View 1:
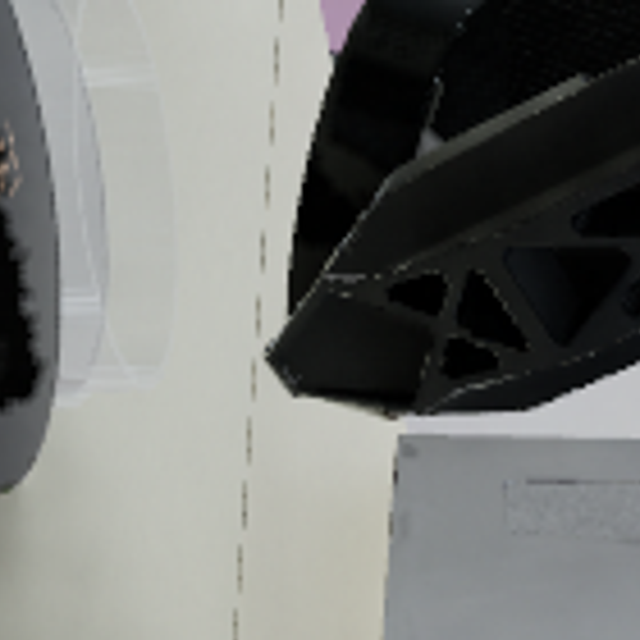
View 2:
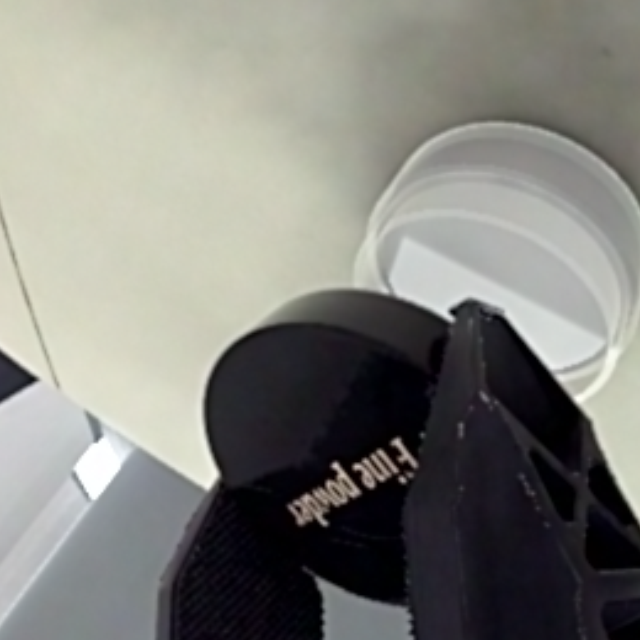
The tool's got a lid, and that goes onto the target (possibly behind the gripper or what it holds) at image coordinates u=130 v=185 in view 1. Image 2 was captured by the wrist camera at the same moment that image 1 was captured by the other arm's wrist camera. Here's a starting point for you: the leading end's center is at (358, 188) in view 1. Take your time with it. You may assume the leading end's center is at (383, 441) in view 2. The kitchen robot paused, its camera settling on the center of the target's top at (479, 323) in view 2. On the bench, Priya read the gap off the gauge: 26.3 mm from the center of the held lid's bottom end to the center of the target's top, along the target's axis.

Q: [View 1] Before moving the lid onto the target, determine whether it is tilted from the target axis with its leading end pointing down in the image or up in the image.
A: Up
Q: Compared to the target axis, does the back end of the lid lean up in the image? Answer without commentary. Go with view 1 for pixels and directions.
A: No
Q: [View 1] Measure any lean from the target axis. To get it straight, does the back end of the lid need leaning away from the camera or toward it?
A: Away from the camera
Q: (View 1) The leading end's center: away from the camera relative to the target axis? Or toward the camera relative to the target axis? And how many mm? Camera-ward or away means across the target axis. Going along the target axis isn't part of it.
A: Away, 6.2 mm
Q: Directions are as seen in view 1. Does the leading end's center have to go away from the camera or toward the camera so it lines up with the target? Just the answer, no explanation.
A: Toward
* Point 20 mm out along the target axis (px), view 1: (298, 183)
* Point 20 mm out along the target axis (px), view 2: (434, 414)
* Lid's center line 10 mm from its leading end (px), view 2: (352, 481)
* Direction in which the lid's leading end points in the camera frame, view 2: [0.48, -0.37, 0.79]
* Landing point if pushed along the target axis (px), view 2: (447, 321)
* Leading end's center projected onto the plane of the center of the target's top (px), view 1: (143, 191)
